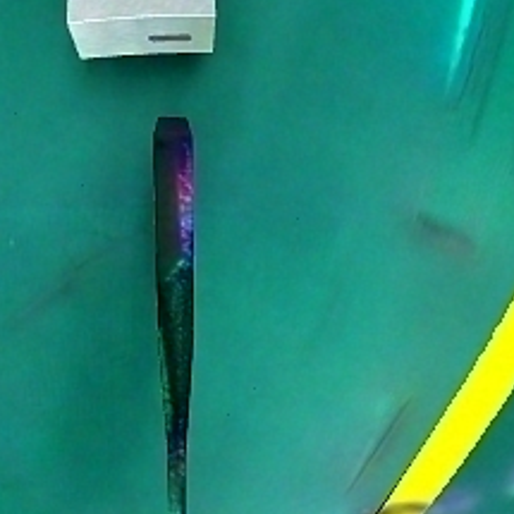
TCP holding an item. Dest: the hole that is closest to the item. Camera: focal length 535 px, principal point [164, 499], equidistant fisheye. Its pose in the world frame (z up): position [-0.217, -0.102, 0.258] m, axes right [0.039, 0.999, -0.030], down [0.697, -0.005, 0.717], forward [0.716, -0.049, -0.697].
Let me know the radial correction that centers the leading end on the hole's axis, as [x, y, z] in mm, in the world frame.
[0.0, 0.2, 0.0]
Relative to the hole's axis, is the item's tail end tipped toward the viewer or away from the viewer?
toward
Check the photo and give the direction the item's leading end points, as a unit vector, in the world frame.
[-0.78, 0.00, -0.63]
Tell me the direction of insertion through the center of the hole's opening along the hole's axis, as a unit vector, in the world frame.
[-0.86, 0.00, -0.52]
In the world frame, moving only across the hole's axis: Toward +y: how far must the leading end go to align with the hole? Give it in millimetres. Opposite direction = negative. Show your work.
Move to the right ≈ 0.2 mm, along [0.01, 1.00, -0.02]
Move away from the viewer ≈ -0.1 mm, along [0.52, -0.02, -0.86]
y: 0.2 × 1.0 + -0.1 × -0.02 = 0.2 mm
So: 0.2
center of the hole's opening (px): [171, 38]
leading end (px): [172, 118]
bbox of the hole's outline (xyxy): [148, 34, 192, 42]
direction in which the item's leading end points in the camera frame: [-0.01, -0.99, -0.12]
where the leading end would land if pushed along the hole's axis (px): [170, 38]
